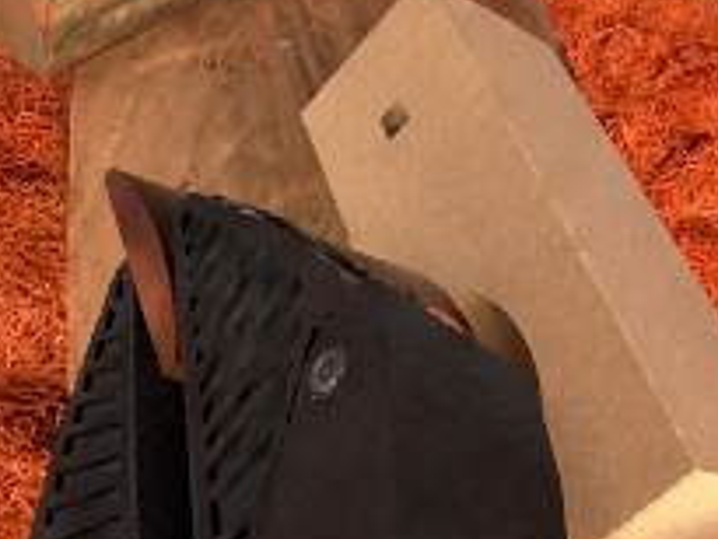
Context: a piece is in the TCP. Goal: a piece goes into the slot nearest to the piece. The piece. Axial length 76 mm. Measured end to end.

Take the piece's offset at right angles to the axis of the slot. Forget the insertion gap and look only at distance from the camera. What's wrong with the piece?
Too far from the camera.
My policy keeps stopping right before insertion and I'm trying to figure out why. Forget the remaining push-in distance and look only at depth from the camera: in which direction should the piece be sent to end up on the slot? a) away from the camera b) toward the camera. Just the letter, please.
b
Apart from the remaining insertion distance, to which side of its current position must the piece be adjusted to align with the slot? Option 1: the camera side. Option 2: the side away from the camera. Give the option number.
1
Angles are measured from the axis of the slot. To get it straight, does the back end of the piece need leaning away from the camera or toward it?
Away from the camera
